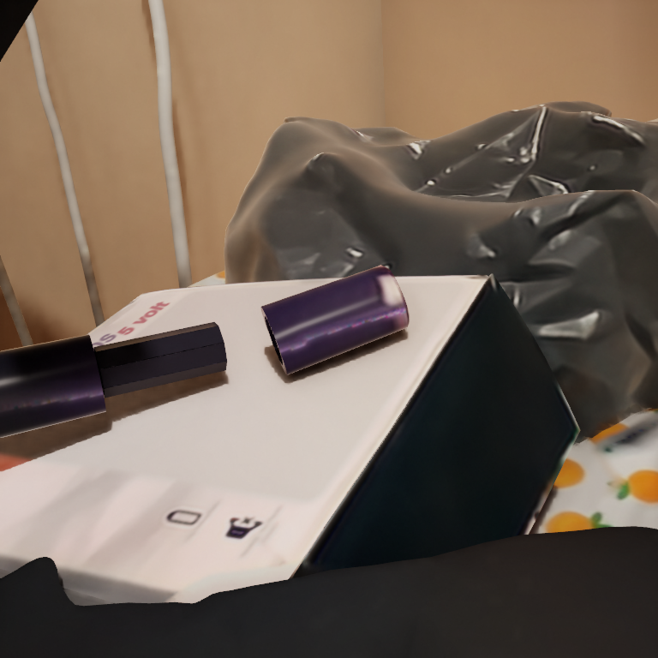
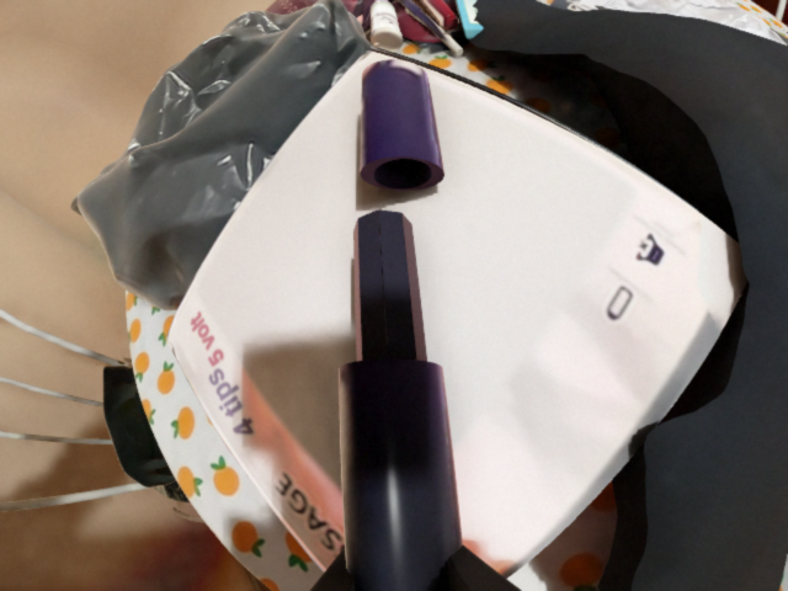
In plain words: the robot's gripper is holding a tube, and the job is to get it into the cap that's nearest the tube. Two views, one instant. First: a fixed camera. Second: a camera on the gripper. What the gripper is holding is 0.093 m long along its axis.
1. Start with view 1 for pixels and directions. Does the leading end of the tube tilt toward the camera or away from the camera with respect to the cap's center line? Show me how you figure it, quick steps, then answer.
If it were straight, the tube would be seen about 89° from end-on
It's seen about 79° from end-on
Its back end leans 89 - 79 = 10° toward the camera, so its leading end points away from the camera
Final answer: away
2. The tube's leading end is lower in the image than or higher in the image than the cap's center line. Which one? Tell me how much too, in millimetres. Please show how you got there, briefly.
Leading end at (220, 346), cap at (274, 340)
Gap along the axis ≈ 14.2 mm
Pushed straight in, it lands at (268, 328)
Its miss has a component of 13.1 px up in the image
Scale that way ≈ 3.63 px/mm
Offset = 13.1 / 3.63 = 3.6 mm
Final answer: higher, 3.6 mm
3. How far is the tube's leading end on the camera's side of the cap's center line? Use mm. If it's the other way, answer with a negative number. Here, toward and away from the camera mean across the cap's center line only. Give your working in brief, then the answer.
View 1: leading end at (220, 346), cap at (274, 340)
View 2: leading end at (382, 227), cap at (402, 174)
Let g be the gap along the axis, d the offset away from view 1's camera, and s the offset downward in view 1
s ≈ -3.6 mm
In view 1 it looks 14.4 mm out along the axis: 1.0 g + 0.08 d = 14.4
In view 2 it looks -5.5 mm across the axis (right is positive): -0.74 d + 0.67 s = -5.5
Solving: g = 14.1 mm, d = 4.2 mm
Final answer: -4.2
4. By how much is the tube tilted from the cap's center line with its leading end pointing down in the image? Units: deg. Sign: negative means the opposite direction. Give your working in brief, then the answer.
Leading end at (220, 346)
50 mm back along its center line: (33, 386)
If it were straight, that would be at (43, 409)
The difference has a component of 24.9 px up in the image
At about 3.79 px/mm, that's 24.9 / 3.79 = 6.6 mm
Its back end leans asin(6.6 / 50) = 8° that way, so its leading end points down in the image
Final answer: 8
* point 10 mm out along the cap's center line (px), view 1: (239, 353)
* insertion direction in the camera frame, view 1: [0.93, -0.34, 0.14]
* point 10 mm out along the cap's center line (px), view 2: (405, 210)
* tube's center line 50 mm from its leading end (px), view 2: (398, 454)
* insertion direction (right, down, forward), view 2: [-0.05, -0.97, 0.23]
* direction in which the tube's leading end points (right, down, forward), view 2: [-0.07, -0.90, 0.43]
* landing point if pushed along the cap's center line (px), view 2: (380, 176)
